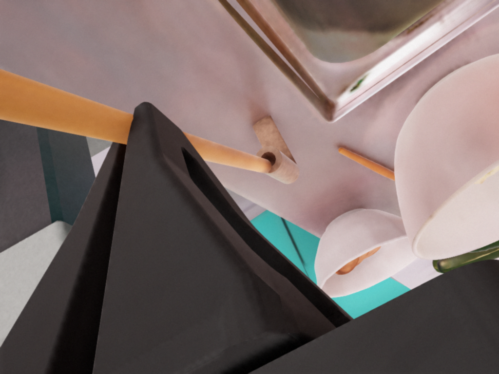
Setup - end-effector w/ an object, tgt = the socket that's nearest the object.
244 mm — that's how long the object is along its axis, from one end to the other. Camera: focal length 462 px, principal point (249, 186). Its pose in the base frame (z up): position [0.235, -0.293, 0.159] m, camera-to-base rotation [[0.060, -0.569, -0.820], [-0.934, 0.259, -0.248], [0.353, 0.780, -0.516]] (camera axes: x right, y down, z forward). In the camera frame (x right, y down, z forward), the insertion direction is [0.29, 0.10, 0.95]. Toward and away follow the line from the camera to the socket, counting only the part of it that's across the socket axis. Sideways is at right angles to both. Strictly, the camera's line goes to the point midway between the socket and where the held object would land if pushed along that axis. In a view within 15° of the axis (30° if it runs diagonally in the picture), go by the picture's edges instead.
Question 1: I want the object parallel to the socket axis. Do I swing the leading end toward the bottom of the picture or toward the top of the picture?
Down
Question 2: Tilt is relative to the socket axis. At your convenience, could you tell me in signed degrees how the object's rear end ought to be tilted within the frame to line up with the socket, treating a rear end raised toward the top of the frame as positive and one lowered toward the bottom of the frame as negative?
+4°
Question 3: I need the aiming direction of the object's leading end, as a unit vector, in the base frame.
[-0.79, -0.49, -0.38]
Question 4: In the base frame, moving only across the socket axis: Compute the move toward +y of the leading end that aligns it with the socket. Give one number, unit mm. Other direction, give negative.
-2
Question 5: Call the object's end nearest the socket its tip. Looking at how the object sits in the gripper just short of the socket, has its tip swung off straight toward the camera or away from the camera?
Its tip has swung 3° away from the camera.
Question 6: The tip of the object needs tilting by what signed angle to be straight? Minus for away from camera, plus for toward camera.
+3°
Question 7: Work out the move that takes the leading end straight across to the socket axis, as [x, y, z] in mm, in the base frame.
[2.1, -2.1, -2.3]
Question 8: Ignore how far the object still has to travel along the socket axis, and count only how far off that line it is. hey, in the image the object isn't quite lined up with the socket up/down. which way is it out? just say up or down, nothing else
down
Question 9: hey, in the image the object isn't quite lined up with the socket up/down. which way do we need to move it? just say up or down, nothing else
up
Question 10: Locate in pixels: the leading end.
(265, 166)
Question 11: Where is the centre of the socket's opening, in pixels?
(268, 159)
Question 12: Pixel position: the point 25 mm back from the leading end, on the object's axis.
(251, 162)
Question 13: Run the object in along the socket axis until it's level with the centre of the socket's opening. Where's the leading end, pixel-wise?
(265, 166)
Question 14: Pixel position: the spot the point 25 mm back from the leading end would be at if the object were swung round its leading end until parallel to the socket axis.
(250, 158)
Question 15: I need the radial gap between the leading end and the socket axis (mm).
4
